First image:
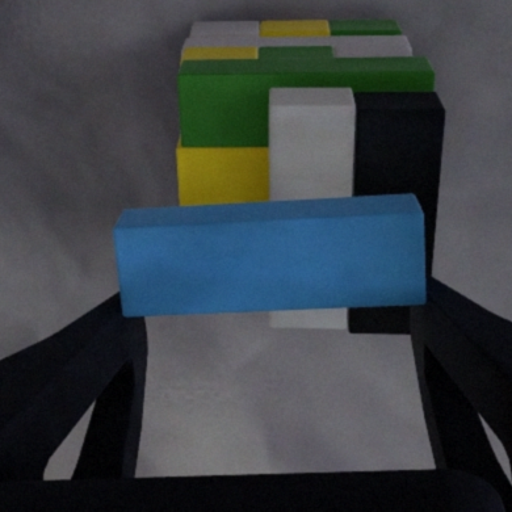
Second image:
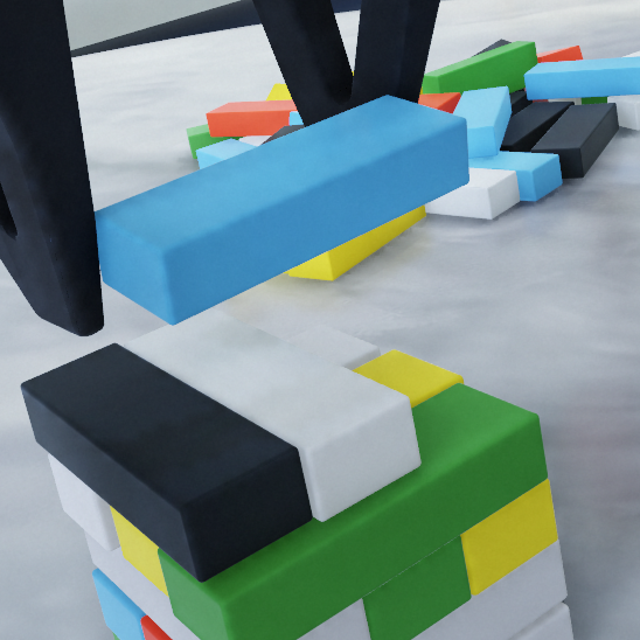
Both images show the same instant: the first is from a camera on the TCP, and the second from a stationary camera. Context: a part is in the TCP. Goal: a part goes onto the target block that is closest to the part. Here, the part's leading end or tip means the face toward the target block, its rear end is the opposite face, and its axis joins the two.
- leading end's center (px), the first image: [269, 244]
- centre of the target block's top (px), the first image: [224, 183]
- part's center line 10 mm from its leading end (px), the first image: [268, 266]
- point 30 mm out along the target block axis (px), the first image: [213, 259]
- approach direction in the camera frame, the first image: [0.07, -0.40, 0.91]
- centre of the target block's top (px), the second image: [378, 386]
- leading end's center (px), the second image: [296, 231]
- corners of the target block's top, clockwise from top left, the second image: [292, 398], [393, 346], [466, 374], [361, 432]
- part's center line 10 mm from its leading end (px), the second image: [288, 163]
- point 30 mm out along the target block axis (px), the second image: [341, 195]
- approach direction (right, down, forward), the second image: [0.19, 0.94, 0.27]
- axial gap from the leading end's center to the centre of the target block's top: 28.7 mm
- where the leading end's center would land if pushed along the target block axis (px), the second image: [335, 420]
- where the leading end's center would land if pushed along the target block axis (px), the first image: [271, 172]
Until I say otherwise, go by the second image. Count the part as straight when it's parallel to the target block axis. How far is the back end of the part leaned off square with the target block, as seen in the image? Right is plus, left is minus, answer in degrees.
5°
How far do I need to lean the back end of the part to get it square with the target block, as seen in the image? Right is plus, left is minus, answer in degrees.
-5°
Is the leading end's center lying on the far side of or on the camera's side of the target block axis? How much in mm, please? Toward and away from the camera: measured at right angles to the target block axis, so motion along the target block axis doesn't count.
7.4 mm to the camera's side
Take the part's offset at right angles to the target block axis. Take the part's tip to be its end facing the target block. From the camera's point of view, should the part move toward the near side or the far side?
Toward the far side.
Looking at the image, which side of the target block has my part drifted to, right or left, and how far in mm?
Left, 7.0 mm
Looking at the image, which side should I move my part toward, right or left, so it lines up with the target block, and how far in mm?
Right, 7.0 mm
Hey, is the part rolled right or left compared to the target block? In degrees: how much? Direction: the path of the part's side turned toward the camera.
3° right
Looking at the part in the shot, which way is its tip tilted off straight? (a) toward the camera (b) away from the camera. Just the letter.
b
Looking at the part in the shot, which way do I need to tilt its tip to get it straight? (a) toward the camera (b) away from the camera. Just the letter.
a
